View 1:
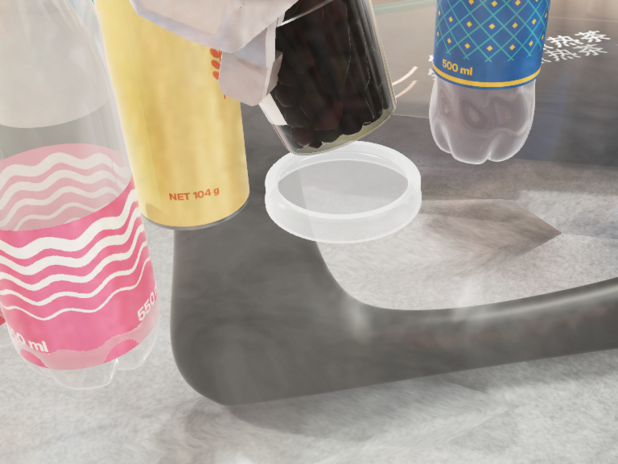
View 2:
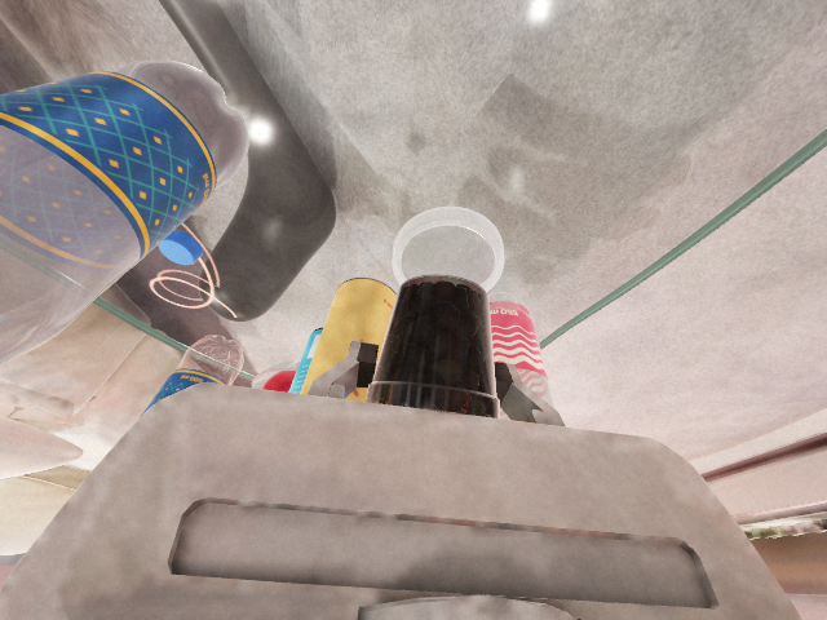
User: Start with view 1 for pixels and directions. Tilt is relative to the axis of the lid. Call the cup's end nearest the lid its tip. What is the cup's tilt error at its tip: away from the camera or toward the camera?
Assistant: The tip is off by 7.7° toward the camera.
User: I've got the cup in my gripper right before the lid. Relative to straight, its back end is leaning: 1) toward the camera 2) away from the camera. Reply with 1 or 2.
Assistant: 2
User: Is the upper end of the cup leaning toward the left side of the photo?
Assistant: Yes
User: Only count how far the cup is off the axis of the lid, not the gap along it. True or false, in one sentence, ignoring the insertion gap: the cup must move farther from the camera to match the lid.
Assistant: False, it must not move farther from the camera.
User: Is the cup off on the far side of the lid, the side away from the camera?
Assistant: Yes
